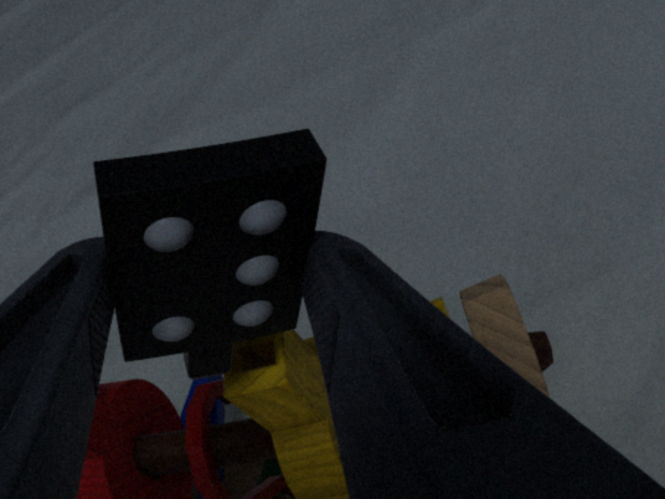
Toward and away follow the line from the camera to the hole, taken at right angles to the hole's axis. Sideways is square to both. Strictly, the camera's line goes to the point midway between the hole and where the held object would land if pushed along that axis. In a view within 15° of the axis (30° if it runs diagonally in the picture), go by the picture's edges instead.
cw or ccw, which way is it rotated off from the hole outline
ccw

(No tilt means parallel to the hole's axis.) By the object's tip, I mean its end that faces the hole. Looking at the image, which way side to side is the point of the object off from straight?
Left

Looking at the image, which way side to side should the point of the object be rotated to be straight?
Right

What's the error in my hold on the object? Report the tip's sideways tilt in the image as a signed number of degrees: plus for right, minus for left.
-22°

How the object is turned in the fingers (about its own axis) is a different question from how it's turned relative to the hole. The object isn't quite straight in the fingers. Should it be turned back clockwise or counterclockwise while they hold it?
It should be turned back clockwise, 13 degrees.

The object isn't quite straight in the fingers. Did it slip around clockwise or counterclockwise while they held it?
It slipped around counterclockwise, 13 degrees.

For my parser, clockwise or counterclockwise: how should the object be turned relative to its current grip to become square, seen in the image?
clockwise

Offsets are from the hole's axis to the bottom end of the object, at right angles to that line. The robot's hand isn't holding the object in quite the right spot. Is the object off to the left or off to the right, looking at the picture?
It's off to the left.

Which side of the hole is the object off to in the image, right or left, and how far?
Left, 8.8 mm

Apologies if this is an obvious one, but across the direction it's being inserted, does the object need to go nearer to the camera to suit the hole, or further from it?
further

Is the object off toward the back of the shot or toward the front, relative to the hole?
Toward the front

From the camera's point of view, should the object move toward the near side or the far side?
Toward the far side.
